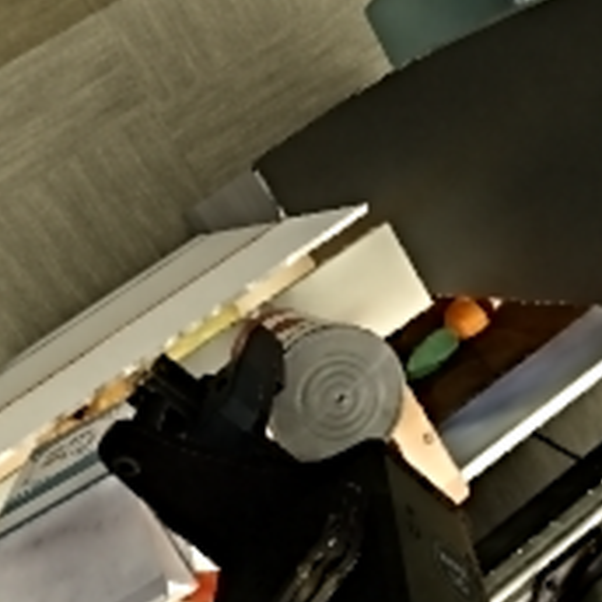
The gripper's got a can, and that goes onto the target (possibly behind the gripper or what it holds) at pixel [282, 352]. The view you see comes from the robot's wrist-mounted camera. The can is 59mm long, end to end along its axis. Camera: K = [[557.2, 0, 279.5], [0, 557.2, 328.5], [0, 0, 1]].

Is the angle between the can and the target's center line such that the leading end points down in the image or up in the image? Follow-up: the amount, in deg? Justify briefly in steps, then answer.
Leading end at (282, 361)
50 mm back along its center line: (326, 391)
If it were straight, that would be at (324, 394)
The difference has a component of 2.6 px up in the image
At about 3.22 px/mm, that's 2.6 / 3.22 = 0.8 mm
Its rear end leans asin(0.8 / 50) = 1° that way, so its leading end points down in the image
=> 1 deg down
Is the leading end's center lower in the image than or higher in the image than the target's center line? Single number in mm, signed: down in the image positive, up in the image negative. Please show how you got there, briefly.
Leading end at (282, 361), target at (282, 352)
Gap along the axis ≈ 1.0 mm
Pushed straight on, it lands at (281, 361)
Its miss has a component of 8.4 px down in the image
Scale that way ≈ 2.52 px/mm
Offset = 8.4 / 2.52 = 3.3 mm
=> 3.3
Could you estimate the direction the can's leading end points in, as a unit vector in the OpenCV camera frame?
[-0.26, -0.12, 0.96]
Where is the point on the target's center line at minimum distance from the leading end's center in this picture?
(283, 353)
